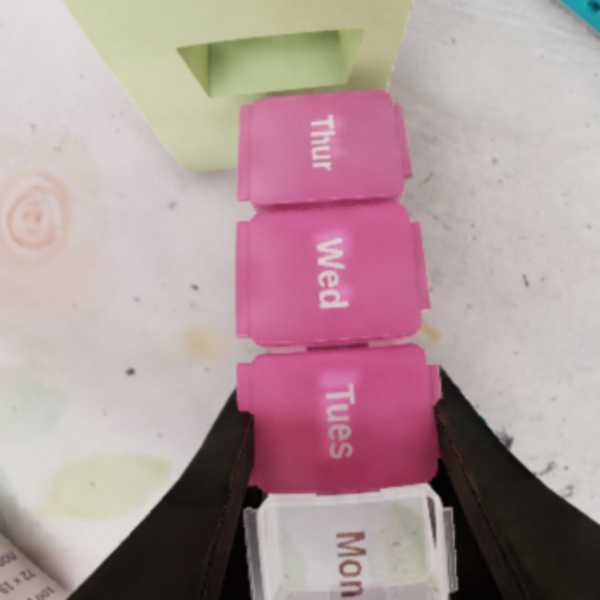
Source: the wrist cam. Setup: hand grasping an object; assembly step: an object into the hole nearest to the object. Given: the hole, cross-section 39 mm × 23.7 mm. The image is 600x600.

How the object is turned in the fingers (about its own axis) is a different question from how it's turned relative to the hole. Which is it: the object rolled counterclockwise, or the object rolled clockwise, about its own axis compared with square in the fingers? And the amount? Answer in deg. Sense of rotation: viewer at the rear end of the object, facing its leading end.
1 degree counterclockwise
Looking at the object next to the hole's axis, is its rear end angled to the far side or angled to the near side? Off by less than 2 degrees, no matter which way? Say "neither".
Near side
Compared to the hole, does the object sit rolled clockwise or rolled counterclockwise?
Counterclockwise
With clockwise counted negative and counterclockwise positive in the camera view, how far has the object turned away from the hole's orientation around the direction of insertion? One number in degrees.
+3°
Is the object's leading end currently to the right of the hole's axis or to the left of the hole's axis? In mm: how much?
10.1 mm right
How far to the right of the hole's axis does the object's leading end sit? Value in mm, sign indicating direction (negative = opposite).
10.1
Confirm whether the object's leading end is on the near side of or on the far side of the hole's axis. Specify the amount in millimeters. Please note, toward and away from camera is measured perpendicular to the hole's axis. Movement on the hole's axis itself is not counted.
19.3 mm to the far side
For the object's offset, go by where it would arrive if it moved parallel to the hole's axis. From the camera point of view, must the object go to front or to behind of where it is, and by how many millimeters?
To front, 19.3 mm
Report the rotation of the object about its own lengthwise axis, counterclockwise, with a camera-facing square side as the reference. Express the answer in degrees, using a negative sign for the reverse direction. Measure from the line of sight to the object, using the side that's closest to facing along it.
1
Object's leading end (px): (322, 117)
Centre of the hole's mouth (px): (273, 65)
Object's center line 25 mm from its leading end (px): (329, 209)
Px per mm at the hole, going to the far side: 2.3
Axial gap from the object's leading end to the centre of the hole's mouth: 5.3 mm
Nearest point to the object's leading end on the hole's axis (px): (275, 86)
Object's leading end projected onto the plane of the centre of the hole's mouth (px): (320, 99)
